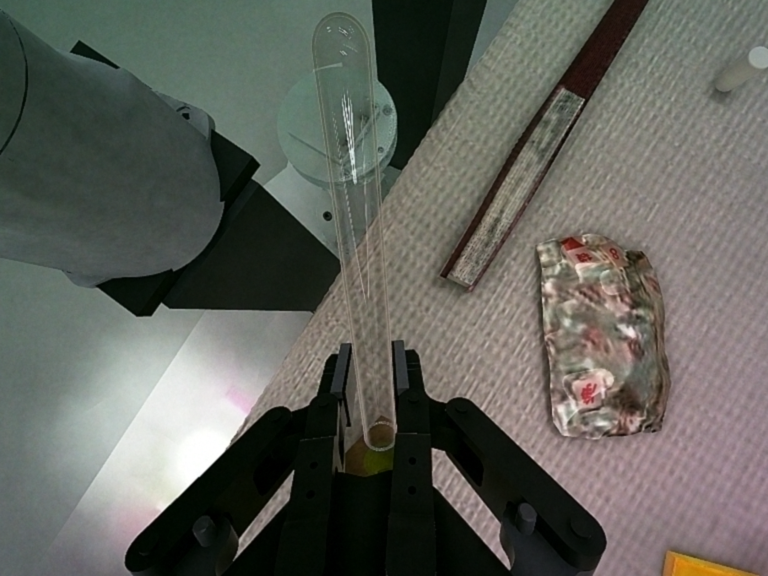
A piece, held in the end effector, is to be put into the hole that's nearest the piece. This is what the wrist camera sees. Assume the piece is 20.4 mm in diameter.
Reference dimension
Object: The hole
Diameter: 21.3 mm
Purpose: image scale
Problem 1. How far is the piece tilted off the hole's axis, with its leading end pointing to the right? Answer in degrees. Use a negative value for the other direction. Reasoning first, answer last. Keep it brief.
Leading end at (381,436)
50 mm back along its center line: (374,371)
If it were straight, that would be at (373,367)
The difference has a component of 0.4 px to the right
At about 1.86 px/mm, that's 0.4 / 1.86 = 0.2 mm
Its back end leans asin(0.2 / 50) = 0° that way
Answer: 0
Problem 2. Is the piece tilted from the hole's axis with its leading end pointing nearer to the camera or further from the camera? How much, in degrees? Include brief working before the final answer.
Leading end at (381,436)
50 mm back along its center line: (374,371)
If it were straight, that would be at (373,367)
The difference has a component of 4.2 px nearer to the camera
At about 1.13 px/mm, that's 4.2 / 1.13 = 3.7 mm
Its back end leans asin(3.7 / 50) = 4° that way, so its leading end points further from the camera
Answer: 4° further
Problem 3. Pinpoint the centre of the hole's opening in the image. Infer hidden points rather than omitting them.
(384,459)
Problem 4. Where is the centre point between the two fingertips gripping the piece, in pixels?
(373,363)
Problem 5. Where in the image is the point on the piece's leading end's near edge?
(382,451)
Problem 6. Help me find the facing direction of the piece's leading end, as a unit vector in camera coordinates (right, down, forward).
[0.07, 0.89, 0.45]
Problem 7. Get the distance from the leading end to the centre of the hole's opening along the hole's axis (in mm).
17.9
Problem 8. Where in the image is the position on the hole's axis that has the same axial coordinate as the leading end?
(382,438)
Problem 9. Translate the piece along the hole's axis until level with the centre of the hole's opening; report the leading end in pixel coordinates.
(383,457)
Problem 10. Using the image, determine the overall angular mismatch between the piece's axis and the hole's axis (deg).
4
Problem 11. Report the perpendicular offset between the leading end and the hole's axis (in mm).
2.0
